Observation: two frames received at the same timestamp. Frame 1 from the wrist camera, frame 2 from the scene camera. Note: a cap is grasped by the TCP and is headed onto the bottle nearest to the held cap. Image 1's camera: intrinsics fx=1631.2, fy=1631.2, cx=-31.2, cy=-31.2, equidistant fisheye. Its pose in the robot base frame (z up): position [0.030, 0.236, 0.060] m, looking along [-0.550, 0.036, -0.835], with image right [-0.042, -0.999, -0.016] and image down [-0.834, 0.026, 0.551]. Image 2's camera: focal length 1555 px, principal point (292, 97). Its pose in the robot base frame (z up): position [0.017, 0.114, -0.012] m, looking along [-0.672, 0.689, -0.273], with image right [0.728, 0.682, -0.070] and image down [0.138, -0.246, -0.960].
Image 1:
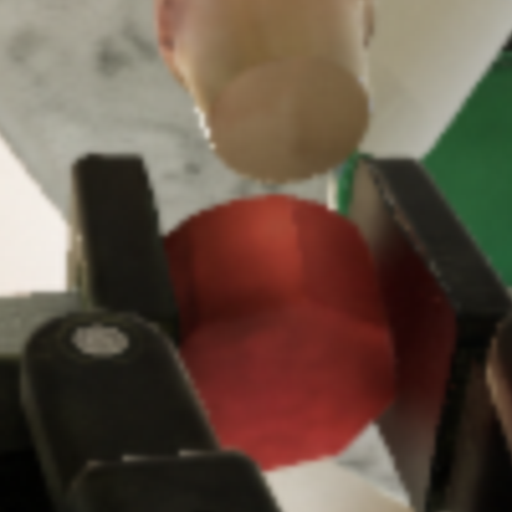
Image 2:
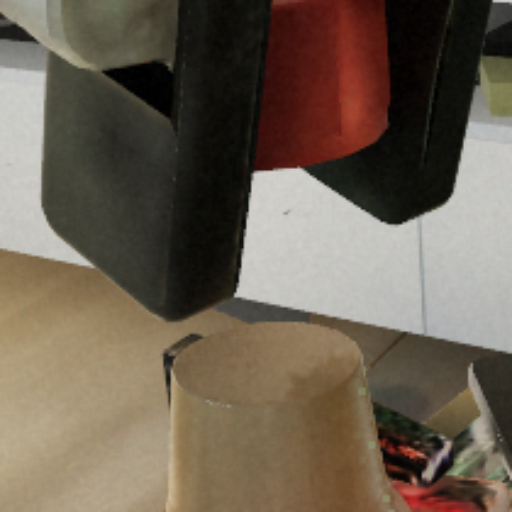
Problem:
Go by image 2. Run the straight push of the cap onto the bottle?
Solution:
No. Shift the cap 7.3 mm nearer to the camera. Then slide it straight on.
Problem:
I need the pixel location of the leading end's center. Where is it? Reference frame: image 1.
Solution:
(255, 286)
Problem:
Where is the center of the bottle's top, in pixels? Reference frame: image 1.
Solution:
(290, 122)
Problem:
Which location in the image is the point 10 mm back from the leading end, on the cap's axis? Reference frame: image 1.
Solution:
(268, 359)
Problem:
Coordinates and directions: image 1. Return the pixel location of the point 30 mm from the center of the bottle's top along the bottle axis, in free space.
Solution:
(332, 320)
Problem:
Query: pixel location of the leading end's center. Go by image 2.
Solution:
(260, 130)
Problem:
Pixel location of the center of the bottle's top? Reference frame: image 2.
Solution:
(266, 360)
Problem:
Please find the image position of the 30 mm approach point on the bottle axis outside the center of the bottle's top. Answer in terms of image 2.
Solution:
(241, 53)
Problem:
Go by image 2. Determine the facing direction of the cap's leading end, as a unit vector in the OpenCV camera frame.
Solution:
[0.07, 0.96, 0.28]
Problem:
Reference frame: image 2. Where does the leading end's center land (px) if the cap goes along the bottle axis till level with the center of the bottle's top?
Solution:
(276, 327)
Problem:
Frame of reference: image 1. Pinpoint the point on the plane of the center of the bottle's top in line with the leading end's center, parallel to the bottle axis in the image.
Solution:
(233, 155)
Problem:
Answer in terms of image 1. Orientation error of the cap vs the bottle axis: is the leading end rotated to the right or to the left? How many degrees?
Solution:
0°
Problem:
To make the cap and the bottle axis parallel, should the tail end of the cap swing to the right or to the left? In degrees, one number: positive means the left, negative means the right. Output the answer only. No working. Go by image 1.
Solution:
0
